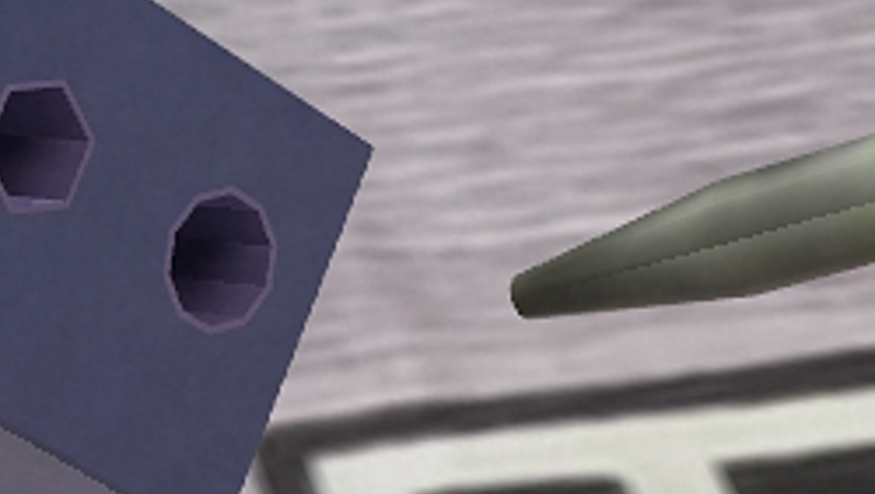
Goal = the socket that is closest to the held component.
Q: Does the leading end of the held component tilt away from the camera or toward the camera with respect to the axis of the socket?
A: toward
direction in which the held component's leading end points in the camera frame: [-0.71, 0.21, 0.67]

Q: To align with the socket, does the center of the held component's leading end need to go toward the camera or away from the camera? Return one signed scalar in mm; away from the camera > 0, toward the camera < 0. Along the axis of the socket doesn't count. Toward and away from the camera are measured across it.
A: 2.5

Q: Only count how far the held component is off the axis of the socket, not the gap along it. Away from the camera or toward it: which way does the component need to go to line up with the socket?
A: away
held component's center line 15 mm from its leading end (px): [750, 234]
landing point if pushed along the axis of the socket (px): [187, 259]
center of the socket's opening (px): [220, 260]
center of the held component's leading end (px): [524, 296]

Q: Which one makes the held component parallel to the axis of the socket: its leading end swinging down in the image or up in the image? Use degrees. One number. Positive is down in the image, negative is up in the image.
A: -17
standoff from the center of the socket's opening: 27.1 mm
